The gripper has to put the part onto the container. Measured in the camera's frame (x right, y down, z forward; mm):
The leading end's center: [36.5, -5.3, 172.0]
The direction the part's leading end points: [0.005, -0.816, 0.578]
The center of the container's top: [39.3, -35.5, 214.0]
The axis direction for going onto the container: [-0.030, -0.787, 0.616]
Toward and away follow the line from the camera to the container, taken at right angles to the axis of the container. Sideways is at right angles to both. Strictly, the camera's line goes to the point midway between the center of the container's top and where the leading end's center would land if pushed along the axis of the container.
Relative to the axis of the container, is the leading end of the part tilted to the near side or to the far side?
near side
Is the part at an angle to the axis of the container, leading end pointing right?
yes
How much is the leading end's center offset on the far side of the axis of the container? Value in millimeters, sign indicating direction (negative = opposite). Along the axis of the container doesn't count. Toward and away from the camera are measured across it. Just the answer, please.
-15.1
